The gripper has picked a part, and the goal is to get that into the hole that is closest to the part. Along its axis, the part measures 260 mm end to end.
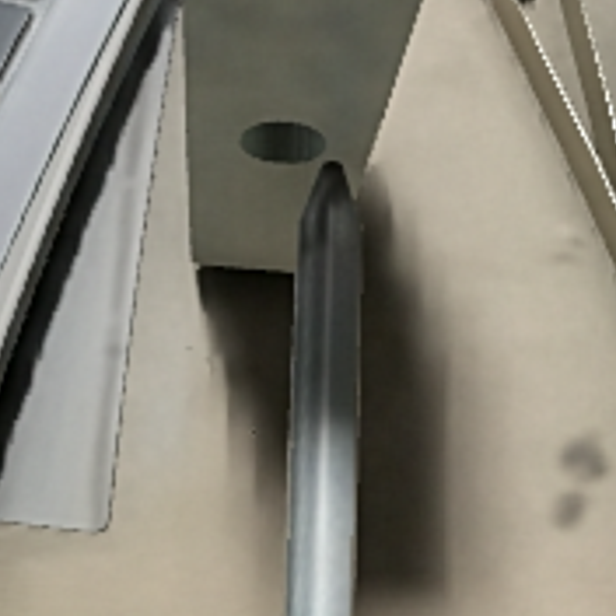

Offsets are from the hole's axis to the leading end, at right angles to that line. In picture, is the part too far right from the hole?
Yes
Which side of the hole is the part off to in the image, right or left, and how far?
Right, 6.2 mm
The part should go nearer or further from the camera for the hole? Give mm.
Nearer, 2.2 mm.
